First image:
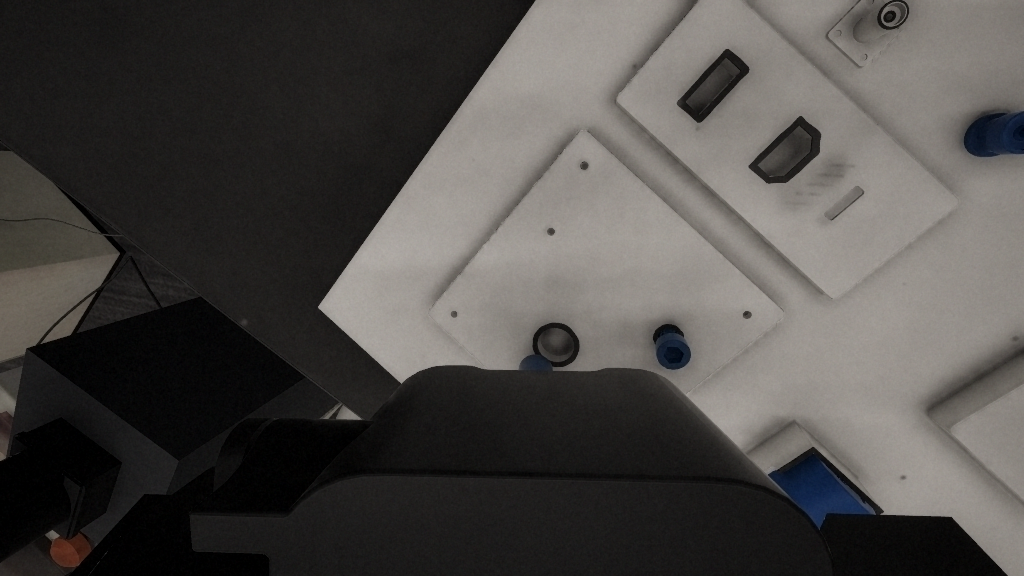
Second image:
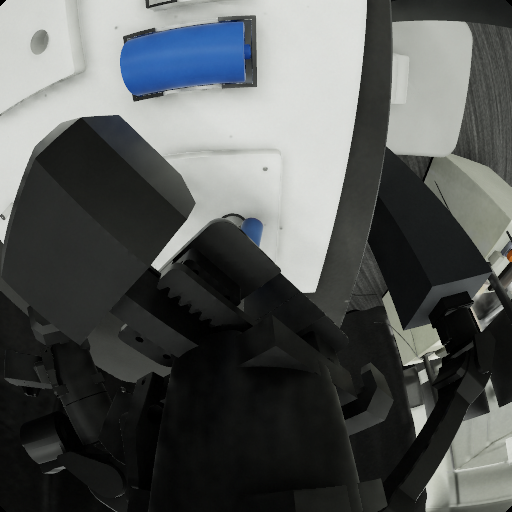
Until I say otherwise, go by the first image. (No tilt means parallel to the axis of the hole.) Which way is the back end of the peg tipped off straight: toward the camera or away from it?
The back end is tipped toward the camera.
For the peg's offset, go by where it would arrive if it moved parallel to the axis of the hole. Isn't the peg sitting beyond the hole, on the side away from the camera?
Yes
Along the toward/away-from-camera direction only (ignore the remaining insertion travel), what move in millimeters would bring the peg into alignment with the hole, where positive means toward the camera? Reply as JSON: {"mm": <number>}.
{"mm": 13.8}
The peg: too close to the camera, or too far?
Too far
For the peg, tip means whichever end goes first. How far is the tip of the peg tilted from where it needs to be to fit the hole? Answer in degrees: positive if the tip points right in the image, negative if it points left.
-7°
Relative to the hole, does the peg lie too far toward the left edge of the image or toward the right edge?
It lies too far toward the left edge.
